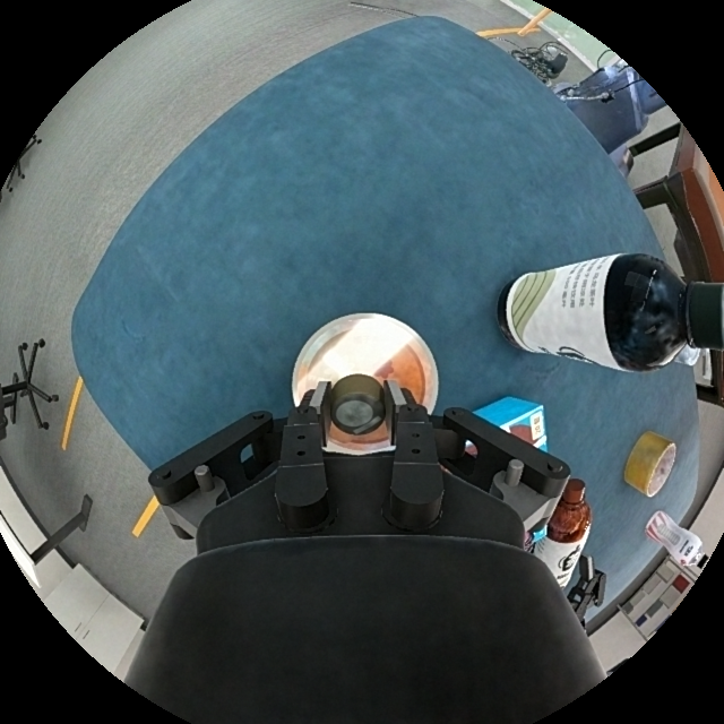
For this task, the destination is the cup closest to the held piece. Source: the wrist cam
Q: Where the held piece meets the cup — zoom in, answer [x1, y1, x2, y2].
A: [210, 250, 480, 520]
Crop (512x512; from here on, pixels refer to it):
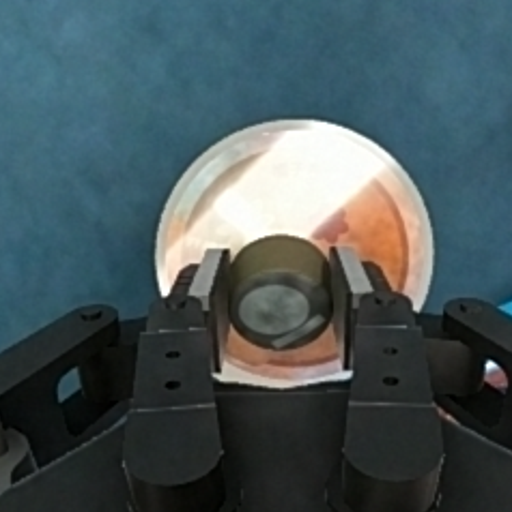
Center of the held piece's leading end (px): (280, 277)
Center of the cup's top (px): (293, 267)
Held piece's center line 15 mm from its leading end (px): (280, 308)
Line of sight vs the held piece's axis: 36°
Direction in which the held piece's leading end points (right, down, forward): [-0.03, -0.48, 0.88]
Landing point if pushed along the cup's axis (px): (279, 267)

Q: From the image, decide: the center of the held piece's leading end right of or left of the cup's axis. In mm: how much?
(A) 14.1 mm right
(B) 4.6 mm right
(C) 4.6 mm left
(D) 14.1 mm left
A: C

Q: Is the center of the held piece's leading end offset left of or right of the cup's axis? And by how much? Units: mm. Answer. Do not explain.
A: Left, 4.6 mm

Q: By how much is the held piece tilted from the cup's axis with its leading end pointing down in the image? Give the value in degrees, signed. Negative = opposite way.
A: -20

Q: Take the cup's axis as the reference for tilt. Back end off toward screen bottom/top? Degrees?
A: Toward screen bottom, 20°
